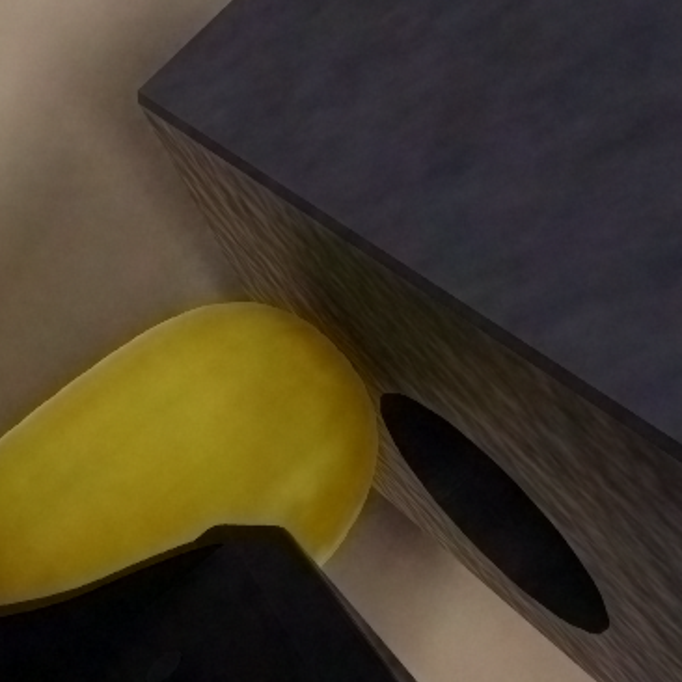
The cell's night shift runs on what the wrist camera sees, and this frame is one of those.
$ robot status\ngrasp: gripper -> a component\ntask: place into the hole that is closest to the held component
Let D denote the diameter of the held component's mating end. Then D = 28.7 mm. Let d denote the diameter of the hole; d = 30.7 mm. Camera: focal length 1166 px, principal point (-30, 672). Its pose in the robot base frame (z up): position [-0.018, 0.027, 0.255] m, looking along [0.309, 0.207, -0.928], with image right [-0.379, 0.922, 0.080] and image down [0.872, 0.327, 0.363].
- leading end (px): (334, 355)
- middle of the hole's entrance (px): (488, 513)
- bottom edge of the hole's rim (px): (596, 634)
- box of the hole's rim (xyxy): [380, 392, 609, 633]
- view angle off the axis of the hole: 77.9 degrees
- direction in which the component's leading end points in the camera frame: [0.74, -0.66, -0.12]
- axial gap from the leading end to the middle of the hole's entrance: 1.1 mm
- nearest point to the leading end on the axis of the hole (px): (479, 520)
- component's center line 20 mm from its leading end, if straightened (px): (175, 493)

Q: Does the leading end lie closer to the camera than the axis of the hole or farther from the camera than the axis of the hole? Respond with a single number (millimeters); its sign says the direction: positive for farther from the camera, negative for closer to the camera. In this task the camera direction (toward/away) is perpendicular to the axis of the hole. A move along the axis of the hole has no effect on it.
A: -1.2

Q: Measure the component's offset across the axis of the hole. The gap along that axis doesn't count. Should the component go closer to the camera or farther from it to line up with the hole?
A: Farther

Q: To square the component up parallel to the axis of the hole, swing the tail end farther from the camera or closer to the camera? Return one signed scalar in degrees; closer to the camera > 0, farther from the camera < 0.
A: -3.7

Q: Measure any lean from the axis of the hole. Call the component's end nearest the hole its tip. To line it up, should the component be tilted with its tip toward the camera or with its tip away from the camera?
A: Tilt it 3.7° with its tip toward the camera.

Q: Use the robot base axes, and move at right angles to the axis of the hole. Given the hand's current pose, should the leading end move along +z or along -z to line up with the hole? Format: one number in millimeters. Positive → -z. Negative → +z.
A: -7.6

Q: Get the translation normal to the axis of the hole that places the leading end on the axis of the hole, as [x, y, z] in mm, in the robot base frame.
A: [8.7, 17.9, 7.6]

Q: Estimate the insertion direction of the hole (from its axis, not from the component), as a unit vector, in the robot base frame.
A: [-0.90, 0.44, 0.00]

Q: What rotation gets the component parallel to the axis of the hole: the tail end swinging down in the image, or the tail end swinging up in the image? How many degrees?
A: 1.3 degrees up

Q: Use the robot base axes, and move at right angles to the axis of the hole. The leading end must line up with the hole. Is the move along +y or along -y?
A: +y

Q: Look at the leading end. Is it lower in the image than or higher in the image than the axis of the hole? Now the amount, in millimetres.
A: 21.3 mm higher

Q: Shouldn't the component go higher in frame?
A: No
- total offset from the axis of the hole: 21.4 mm
